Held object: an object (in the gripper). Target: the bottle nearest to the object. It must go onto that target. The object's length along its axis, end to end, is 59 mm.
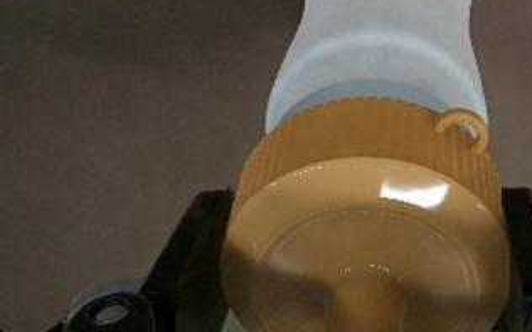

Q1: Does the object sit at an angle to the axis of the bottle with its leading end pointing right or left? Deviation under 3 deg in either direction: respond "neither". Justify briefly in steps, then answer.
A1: Leading end at [370, 207]
20 mm back along its center line: [365, 288]
If it were straight, that would be at [364, 282]
The difference has a component of 2.3 px right
At about 5.66 px/mm, that's 2.3 / 5.66 = 0.4 mm
Its tail end leans asin(0.4 / 20) = 1° that way, so its leading end points left
Final answer: neither
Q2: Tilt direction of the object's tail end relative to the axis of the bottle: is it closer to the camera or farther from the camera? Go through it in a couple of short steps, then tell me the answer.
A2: Leading end at [370, 207]
20 mm back along its center line: [365, 288]
If it were straight, that would be at [364, 282]
The difference has a component of 6.1 px farther from the camera
At about 4.55 px/mm, that's 6.1 / 4.55 = 1.3 mm
Its tail end leans asin(1.3 / 20) = 4° that way, so its leading end points closer to the camera
Final answer: farther
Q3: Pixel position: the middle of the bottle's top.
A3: [375, 140]
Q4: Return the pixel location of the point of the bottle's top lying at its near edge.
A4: [384, 42]
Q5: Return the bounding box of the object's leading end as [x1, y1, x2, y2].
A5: [238, 96, 502, 304]
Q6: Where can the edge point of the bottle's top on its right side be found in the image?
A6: [484, 149]
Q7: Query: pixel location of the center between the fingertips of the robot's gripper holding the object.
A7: [373, 234]
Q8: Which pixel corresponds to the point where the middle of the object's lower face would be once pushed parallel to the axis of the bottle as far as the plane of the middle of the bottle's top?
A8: [376, 140]
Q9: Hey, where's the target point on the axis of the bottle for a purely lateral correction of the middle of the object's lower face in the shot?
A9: [369, 207]
